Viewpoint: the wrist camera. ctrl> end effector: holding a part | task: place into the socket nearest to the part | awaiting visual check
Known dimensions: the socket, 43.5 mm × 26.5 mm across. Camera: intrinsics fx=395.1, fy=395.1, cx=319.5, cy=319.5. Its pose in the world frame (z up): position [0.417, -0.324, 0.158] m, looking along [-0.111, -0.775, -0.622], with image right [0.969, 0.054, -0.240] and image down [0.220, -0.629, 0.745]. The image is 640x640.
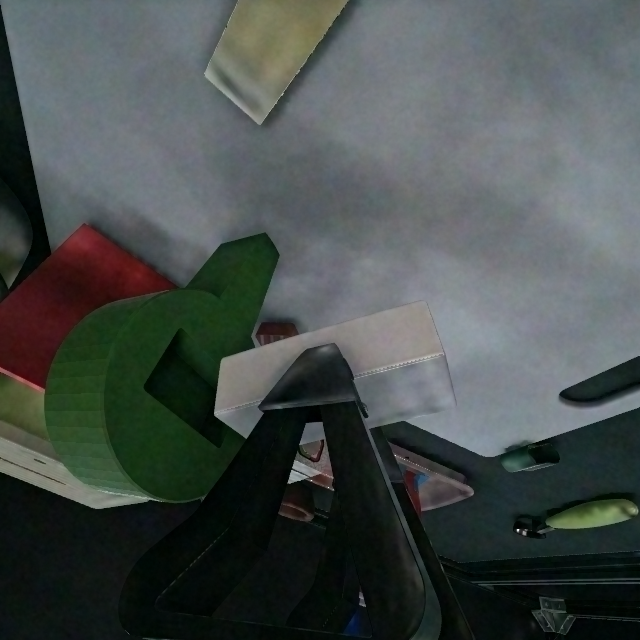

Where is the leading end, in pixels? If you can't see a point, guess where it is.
(242, 408)
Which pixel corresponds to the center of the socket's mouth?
(200, 390)
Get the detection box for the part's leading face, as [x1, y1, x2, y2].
[211, 358, 265, 454]
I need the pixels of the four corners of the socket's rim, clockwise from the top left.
(180, 326), (244, 391), (219, 449), (142, 388)
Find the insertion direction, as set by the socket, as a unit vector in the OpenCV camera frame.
[-0.88, 0.11, 0.47]
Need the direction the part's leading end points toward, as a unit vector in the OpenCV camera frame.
[-0.93, 0.28, 0.22]
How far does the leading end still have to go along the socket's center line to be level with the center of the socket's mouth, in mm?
12.3 mm
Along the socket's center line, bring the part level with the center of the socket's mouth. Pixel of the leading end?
(217, 408)
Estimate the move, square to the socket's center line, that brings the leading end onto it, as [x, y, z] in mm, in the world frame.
[-5.6, 10.4, -1.1]
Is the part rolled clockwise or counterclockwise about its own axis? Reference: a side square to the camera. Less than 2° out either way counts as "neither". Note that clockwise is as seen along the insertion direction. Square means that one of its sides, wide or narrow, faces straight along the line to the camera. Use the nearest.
Clockwise
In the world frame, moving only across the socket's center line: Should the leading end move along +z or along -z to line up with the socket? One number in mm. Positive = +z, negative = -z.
-1.1
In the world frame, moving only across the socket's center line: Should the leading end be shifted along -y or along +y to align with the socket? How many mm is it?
10.4 mm +y
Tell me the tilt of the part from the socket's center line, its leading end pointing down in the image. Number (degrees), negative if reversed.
+13
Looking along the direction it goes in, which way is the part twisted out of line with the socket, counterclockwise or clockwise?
It's twisted 7° counterclockwise out of line.
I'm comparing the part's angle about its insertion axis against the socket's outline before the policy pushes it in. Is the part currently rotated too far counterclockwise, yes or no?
Yes.
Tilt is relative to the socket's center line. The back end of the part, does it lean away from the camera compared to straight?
Yes
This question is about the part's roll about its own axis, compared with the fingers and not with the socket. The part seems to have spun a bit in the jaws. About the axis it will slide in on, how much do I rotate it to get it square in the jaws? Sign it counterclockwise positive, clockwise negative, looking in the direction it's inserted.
-6°
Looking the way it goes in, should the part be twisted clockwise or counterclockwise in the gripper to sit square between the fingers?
It should be twisted clockwise in the gripper.
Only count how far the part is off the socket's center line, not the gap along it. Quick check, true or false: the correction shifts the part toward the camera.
True
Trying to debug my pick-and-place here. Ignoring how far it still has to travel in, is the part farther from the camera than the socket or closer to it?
Farther
